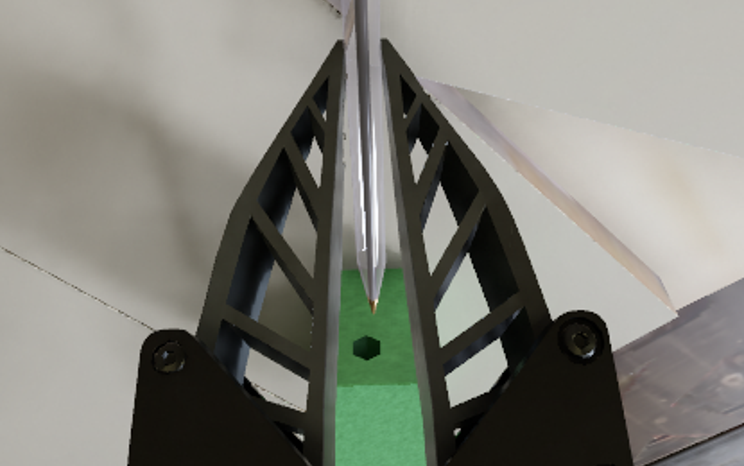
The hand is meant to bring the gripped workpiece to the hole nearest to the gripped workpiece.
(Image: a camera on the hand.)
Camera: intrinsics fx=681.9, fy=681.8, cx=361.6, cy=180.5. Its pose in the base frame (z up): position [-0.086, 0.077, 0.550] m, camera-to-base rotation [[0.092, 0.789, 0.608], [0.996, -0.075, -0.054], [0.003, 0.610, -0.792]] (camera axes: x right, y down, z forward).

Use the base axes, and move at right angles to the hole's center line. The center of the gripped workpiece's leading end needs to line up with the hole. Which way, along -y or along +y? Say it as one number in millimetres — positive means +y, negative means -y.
-2.3
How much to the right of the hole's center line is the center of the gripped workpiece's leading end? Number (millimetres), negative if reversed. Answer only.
2.2
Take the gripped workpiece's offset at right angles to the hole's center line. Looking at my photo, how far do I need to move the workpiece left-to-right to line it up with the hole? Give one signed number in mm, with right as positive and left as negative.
-2.2 mm
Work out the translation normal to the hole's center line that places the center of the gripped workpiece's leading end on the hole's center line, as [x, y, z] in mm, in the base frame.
[-0.1, -2.3, -1.7]
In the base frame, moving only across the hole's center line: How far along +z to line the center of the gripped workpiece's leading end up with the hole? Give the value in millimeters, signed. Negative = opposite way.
-1.7
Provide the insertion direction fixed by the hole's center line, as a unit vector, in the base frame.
[1.00, -0.06, 0.00]
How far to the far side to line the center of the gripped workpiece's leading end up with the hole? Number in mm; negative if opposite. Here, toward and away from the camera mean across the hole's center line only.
1.8
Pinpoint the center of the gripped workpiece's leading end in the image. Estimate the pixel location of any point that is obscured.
(373, 313)
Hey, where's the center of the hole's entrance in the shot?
(366, 347)
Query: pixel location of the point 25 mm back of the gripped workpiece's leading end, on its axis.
(370, 241)
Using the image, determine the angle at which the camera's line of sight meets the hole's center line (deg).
39
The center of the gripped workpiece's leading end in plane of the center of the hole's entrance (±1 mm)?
No
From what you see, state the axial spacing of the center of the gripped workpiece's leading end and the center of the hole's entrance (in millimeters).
15.7
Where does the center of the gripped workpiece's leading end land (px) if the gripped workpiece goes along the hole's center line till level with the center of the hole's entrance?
(375, 352)
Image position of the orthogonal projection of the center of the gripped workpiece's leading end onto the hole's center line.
(364, 308)
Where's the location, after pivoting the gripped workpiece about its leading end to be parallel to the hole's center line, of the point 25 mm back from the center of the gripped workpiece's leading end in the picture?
(370, 240)
